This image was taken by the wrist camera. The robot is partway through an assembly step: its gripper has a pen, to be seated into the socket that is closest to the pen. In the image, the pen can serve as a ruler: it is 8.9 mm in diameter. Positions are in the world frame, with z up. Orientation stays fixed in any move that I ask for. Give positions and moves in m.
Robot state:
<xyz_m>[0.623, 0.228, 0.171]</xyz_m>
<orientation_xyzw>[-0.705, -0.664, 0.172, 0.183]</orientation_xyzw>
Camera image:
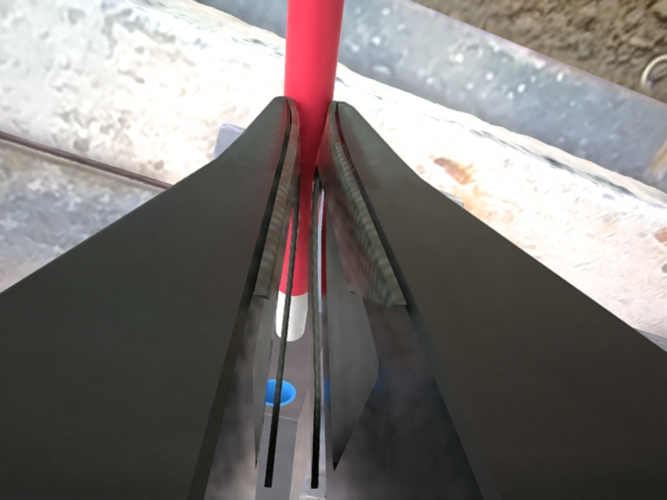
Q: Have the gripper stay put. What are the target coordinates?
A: [0.623, 0.228, 0.171]
